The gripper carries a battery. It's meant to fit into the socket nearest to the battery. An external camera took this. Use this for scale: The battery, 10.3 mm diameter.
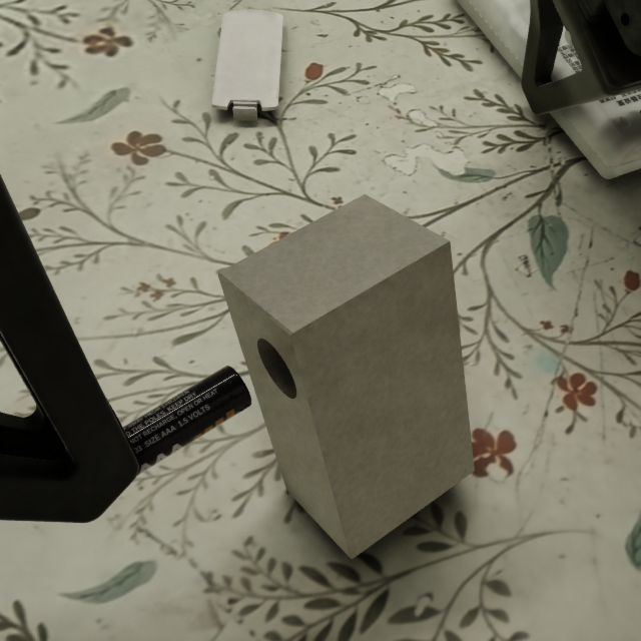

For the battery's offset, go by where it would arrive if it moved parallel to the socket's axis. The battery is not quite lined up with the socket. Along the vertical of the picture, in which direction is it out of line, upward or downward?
Upward

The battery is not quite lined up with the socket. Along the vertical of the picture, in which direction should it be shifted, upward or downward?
Downward
